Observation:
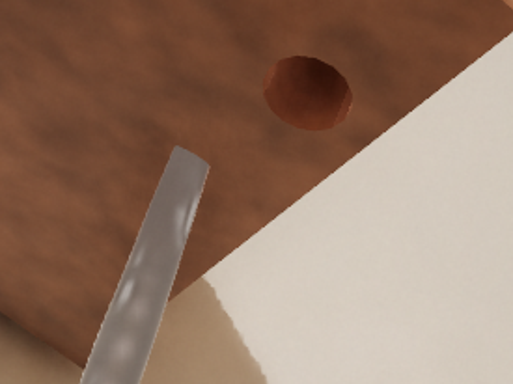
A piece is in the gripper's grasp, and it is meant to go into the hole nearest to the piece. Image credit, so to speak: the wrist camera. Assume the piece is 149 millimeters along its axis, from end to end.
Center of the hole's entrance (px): (306,94)
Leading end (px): (192,156)
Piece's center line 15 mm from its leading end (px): (149,274)
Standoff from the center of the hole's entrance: 9 mm
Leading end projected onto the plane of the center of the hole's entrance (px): (221,91)
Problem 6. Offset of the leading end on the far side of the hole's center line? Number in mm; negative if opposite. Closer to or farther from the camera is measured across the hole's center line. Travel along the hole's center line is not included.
4
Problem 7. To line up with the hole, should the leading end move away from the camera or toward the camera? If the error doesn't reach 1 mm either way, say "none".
Toward
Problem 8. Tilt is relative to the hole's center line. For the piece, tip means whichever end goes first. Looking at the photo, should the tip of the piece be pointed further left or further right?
It should be pointed further right.
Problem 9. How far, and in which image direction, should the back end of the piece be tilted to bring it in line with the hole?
3° to the left
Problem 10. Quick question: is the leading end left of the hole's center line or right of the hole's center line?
Left
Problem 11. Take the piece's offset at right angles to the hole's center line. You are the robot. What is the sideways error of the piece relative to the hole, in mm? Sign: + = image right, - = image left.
-8 mm
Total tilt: 3°
